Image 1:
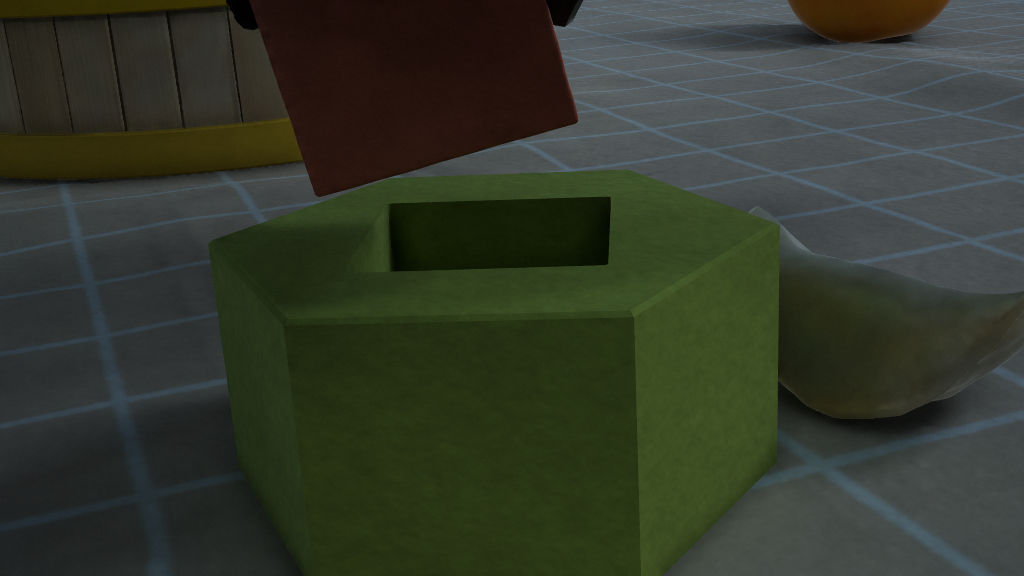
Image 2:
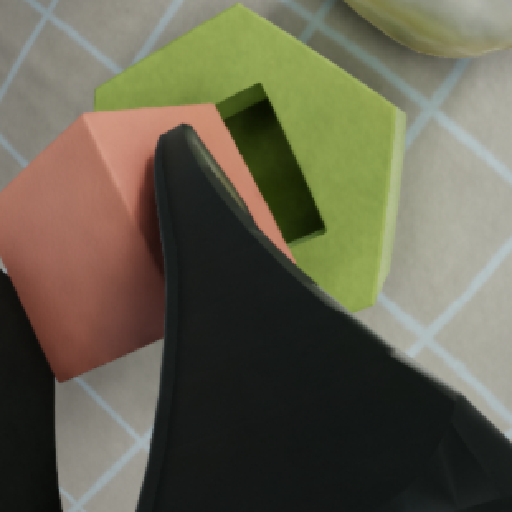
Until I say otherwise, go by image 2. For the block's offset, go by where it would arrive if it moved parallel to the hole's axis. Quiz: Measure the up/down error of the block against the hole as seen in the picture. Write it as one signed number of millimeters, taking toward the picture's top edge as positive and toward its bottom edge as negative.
-4.8 mm

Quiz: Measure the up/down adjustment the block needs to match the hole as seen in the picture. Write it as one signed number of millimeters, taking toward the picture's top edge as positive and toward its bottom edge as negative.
+4.8 mm

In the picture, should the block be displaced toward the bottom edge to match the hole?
No

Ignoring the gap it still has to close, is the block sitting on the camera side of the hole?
No

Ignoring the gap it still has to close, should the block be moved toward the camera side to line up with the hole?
Yes

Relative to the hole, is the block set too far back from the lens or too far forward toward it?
Too far back from the lens, 2.6 mm.

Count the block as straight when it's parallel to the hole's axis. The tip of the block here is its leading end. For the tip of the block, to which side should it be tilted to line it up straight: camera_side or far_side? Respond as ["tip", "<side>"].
["tip", "far_side"]

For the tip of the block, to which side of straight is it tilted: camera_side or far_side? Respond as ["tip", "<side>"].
["tip", "camera_side"]

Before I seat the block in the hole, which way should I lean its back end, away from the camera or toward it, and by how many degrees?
Toward the camera, by 13.0 degrees.

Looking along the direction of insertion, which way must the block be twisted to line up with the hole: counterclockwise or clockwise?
clockwise
